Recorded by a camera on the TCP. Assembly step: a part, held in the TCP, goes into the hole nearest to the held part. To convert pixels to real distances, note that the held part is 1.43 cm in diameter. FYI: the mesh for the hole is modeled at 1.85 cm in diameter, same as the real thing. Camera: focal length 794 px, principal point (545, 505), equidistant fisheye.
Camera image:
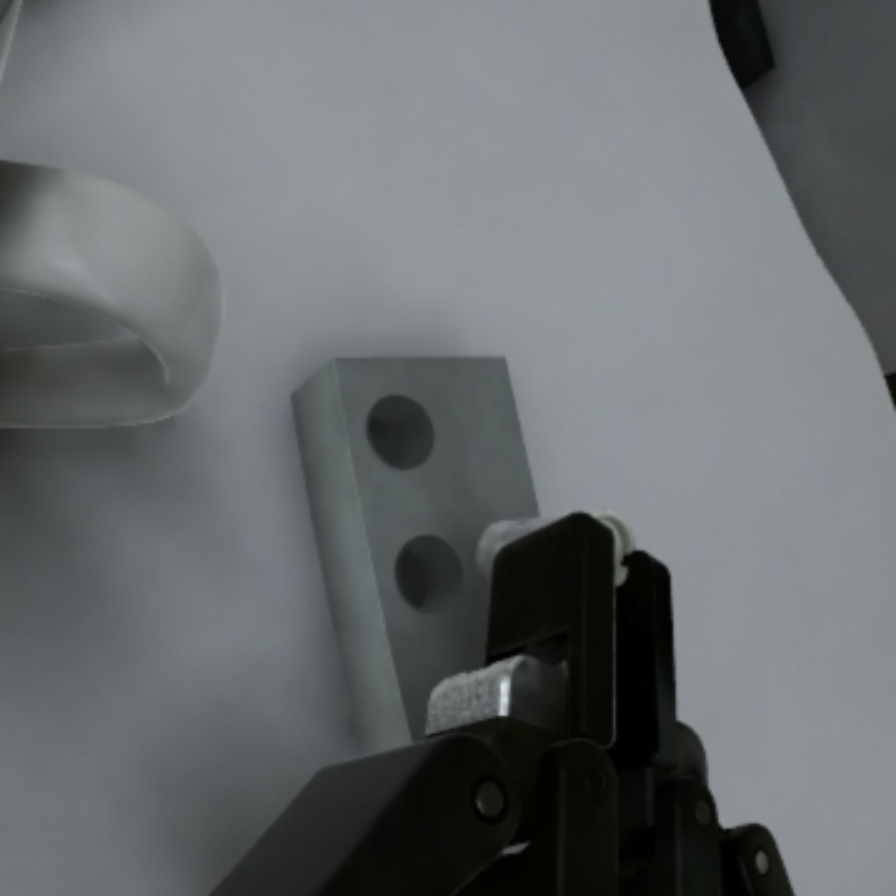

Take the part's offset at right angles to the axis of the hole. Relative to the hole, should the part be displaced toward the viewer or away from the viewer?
Away from the viewer
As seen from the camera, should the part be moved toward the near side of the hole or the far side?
far
